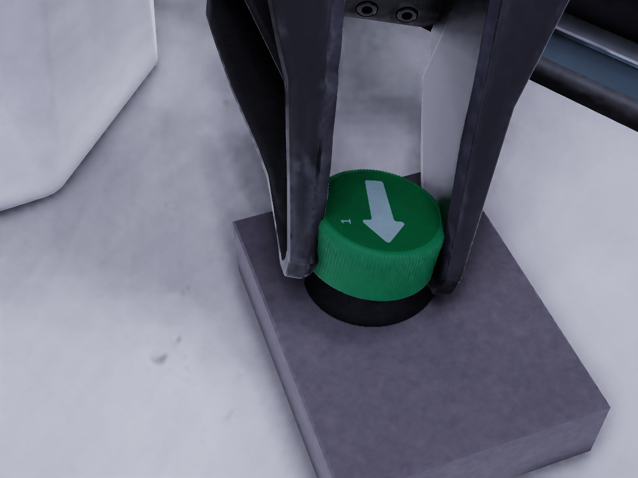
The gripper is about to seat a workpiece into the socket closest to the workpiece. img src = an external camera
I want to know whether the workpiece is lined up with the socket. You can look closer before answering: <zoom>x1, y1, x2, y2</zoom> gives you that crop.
<zoom>250, 140, 530, 420</zoom>
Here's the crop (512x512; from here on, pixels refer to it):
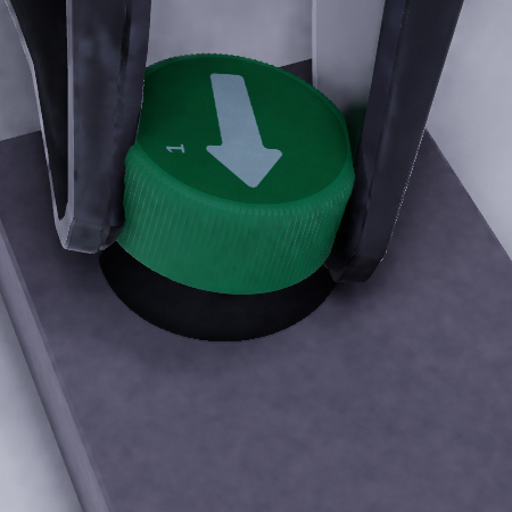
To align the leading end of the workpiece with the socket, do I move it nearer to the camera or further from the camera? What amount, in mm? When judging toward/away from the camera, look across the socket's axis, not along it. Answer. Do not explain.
further, 3 mm
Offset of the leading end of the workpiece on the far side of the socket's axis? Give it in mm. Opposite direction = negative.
-3
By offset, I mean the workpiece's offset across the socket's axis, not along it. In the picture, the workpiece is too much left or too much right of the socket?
Too much left
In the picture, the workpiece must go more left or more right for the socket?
More right
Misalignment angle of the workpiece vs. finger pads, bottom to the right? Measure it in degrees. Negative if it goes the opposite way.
1
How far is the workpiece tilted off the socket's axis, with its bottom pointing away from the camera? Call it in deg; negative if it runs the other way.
-8
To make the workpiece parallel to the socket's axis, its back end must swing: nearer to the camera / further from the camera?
nearer
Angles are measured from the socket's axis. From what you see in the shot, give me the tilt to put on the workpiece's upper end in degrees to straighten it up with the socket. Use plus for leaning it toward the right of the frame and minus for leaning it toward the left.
-10°
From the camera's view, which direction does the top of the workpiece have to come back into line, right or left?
Left
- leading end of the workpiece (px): (216, 205)
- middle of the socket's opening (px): (220, 239)
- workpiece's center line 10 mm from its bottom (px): (233, 143)
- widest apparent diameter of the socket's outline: 248 px
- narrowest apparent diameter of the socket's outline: 193 px
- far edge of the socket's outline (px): (224, 147)
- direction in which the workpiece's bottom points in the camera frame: [-0.17, 0.73, 0.66]
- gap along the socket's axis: 10 mm
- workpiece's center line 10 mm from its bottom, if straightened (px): (218, 150)
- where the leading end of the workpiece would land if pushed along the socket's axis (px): (213, 256)
